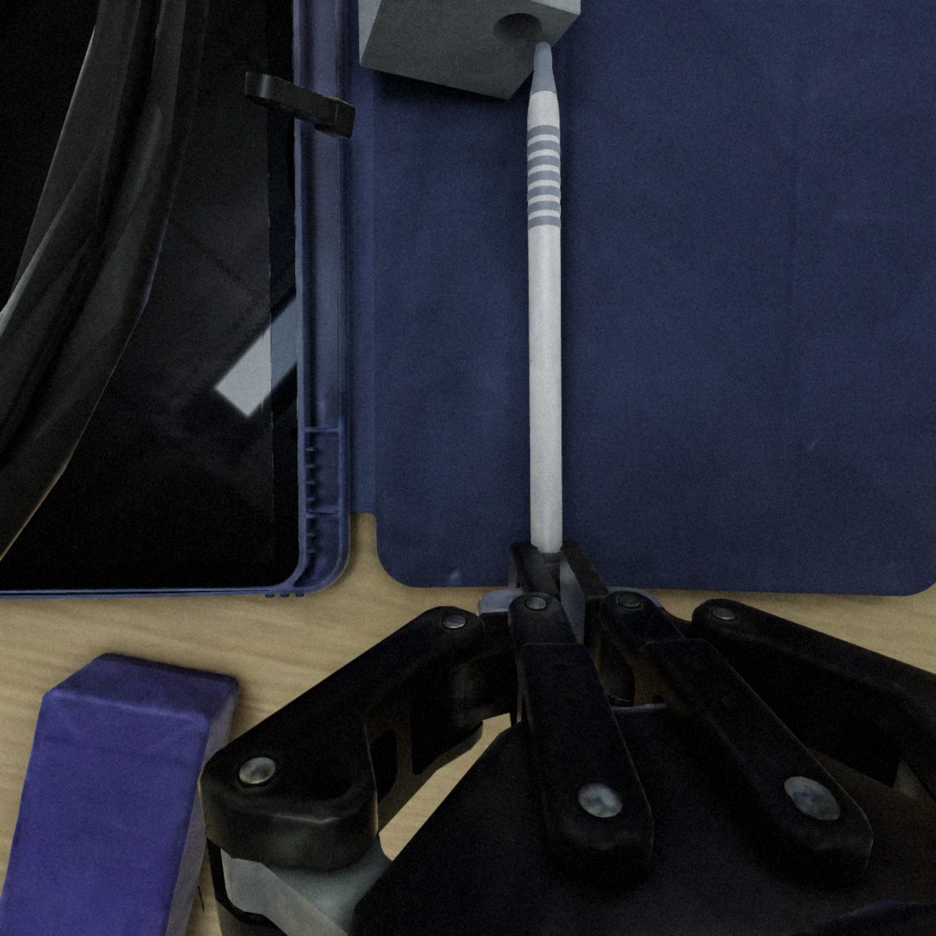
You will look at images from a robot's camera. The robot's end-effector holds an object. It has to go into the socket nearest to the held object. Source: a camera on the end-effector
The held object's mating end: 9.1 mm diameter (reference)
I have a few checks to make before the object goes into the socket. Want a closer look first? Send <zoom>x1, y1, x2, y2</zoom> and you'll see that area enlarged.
<zoom>450, 0, 630, 180</zoom>
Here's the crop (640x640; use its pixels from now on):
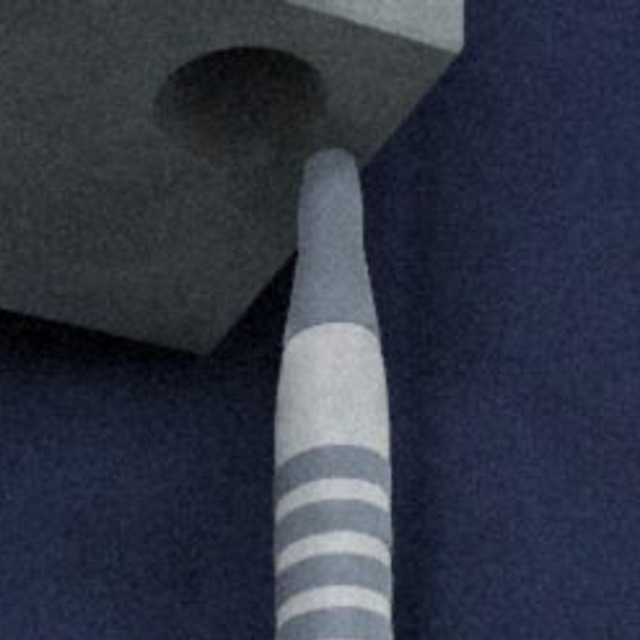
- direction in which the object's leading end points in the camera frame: [-0.02, -1.00, -0.04]
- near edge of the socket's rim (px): (238, 46)
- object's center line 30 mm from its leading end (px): (333, 553)
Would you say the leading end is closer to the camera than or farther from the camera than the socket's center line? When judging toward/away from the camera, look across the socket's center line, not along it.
farther
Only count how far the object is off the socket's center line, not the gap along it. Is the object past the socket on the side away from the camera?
Yes
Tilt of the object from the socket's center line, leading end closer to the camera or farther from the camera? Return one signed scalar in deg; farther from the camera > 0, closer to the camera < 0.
1.9
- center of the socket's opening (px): (240, 111)
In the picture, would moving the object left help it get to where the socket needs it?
Yes
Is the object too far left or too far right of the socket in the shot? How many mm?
Right, 7 mm
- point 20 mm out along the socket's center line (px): (240, 385)
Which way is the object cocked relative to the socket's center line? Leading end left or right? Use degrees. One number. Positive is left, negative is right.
0.6
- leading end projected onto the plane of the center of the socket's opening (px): (329, 130)
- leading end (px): (329, 157)
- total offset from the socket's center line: 8 mm
